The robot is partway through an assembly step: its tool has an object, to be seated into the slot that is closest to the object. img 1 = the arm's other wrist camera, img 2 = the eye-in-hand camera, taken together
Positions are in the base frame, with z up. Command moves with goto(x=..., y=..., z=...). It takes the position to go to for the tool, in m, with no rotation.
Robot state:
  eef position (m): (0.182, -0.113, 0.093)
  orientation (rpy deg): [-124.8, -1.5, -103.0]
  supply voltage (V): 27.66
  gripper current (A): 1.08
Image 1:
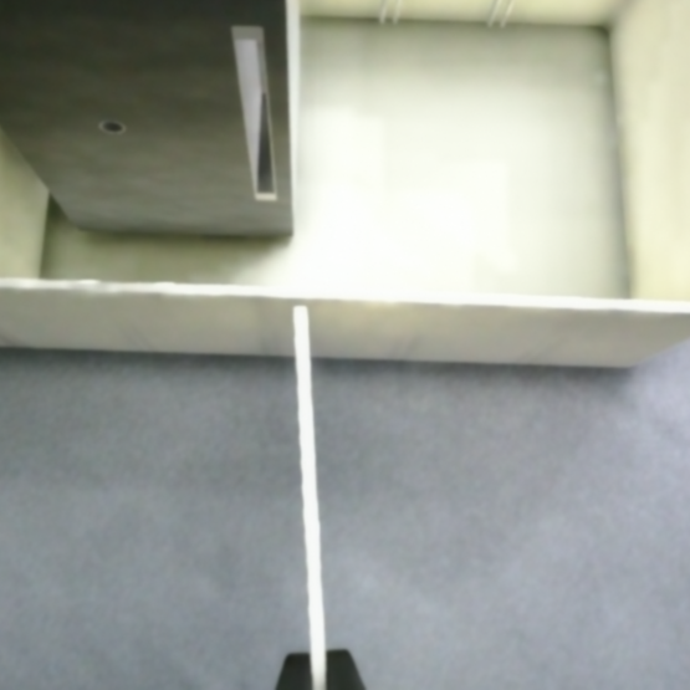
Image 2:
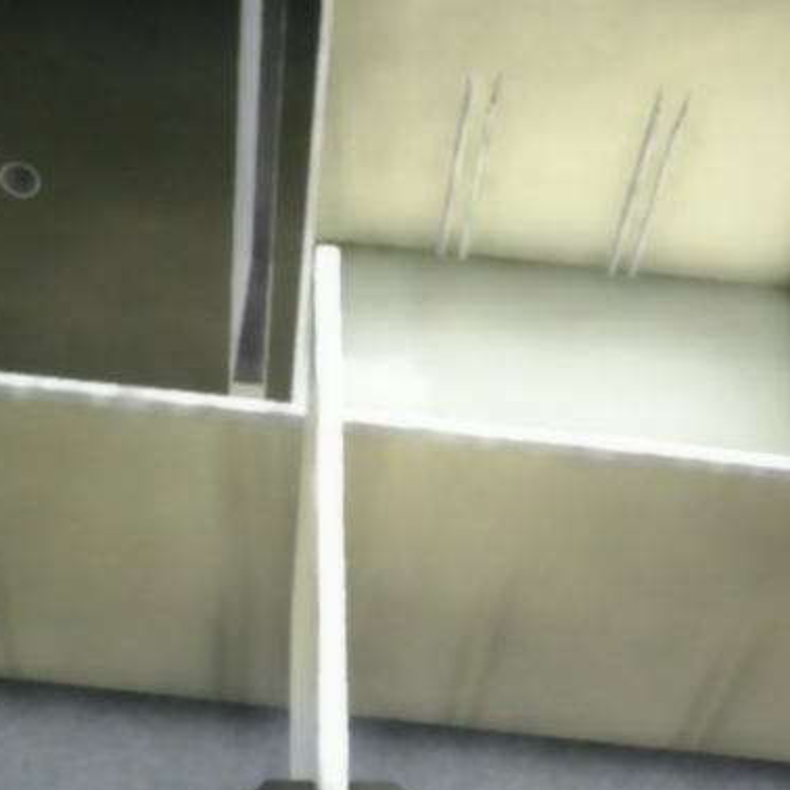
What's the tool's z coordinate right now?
0.093 m
